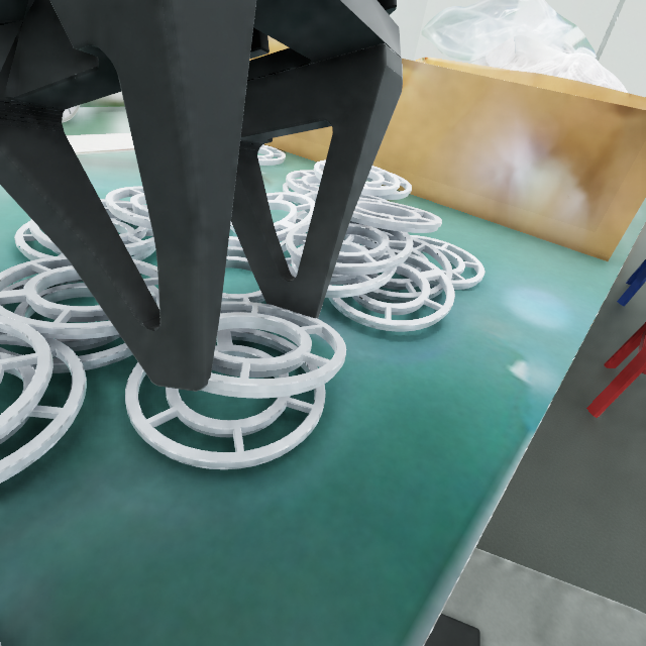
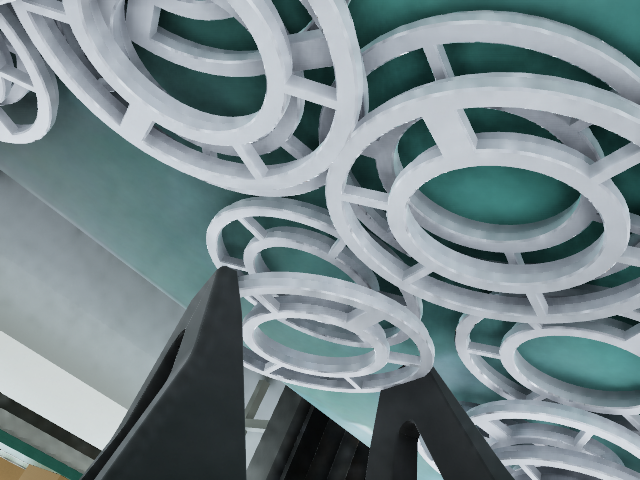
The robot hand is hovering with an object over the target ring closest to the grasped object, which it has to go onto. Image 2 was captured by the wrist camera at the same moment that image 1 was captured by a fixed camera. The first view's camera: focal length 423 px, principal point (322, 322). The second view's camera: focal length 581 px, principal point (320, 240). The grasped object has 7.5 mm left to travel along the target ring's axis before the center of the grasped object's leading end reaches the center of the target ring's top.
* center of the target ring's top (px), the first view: (230, 381)
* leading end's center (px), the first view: (249, 349)
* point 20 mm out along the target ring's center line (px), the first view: (233, 321)
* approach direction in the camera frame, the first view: [-0.16, 0.82, 0.55]
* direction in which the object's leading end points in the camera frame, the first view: [-0.14, 0.92, 0.36]
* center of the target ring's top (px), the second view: (308, 286)
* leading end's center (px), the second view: (317, 330)
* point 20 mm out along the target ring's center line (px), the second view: (271, 362)
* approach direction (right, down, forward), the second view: [0.38, -0.76, 0.53]
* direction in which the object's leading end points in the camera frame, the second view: [0.17, -0.82, 0.55]
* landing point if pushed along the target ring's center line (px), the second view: (329, 302)
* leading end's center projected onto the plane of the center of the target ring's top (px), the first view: (248, 369)

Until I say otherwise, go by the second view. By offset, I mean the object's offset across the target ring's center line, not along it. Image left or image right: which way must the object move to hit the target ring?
Image left

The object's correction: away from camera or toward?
Toward the camera.

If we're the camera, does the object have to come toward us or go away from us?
toward us

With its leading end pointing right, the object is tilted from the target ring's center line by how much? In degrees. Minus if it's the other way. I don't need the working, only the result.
-12

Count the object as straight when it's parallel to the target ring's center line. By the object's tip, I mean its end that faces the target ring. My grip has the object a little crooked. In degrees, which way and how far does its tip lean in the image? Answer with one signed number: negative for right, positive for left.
12°
